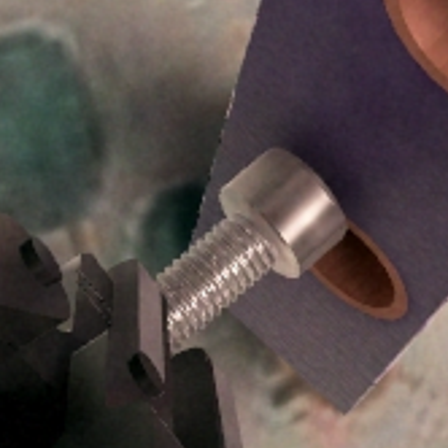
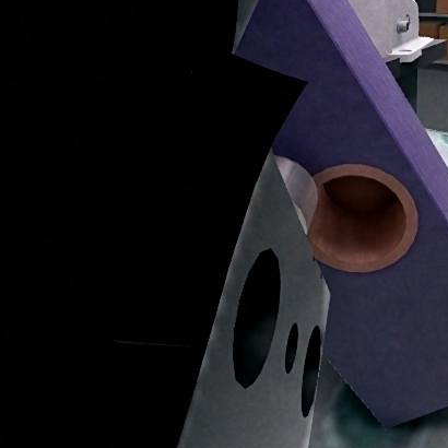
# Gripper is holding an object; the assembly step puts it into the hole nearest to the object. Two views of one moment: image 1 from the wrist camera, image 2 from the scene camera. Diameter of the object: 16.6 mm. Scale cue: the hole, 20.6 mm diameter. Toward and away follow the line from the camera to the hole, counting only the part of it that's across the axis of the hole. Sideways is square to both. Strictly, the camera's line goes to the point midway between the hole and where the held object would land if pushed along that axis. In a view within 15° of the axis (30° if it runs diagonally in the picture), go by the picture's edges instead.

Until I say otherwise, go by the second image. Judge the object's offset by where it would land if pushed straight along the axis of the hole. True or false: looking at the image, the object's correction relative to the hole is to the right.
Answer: True
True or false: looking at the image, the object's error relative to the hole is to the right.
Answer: False
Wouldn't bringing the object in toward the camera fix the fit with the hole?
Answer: No
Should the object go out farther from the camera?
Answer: Yes
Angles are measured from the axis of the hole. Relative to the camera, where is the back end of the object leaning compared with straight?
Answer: Away from the camera
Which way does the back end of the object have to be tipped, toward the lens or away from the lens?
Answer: Toward the lens
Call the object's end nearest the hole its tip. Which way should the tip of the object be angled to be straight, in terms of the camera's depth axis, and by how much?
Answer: Away from the camera, 7°
